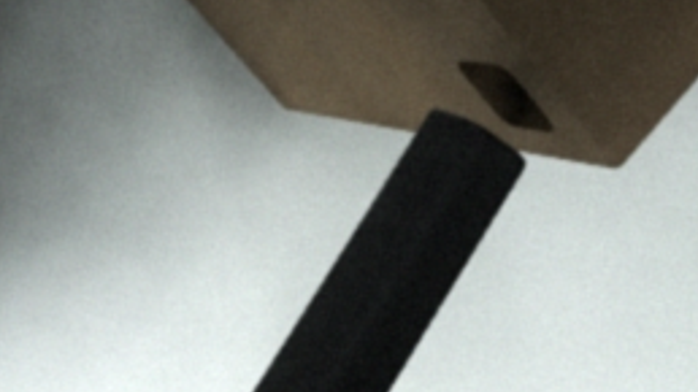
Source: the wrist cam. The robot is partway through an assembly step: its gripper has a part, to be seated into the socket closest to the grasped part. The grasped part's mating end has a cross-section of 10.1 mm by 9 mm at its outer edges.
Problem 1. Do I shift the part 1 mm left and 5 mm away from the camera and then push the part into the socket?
No. Tilt the part's tail end 10° left and 10° toward the camera, pivoting on its leading end. Roll it 5° counterclockwise, as seen from its tail end. Then make that move, and slide it straight in.
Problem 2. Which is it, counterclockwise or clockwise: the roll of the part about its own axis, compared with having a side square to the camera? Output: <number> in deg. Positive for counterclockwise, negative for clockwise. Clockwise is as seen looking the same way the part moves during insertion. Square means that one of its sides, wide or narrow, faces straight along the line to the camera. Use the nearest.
-33
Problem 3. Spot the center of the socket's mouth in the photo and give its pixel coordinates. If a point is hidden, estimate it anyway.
(505,96)
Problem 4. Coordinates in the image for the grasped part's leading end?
(481,132)
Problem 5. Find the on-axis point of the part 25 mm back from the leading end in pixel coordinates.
(352,339)
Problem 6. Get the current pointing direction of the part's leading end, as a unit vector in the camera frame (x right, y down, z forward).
[0.53, -0.84, 0.09]
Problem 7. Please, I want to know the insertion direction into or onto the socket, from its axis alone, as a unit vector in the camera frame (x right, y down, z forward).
[0.66, -0.71, 0.26]
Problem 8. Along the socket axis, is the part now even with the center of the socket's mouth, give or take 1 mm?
No
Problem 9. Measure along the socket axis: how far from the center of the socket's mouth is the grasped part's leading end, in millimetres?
6 mm
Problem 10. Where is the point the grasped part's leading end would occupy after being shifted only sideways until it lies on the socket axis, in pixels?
(466,138)
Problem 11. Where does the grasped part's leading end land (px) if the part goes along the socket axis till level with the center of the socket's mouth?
(521,88)
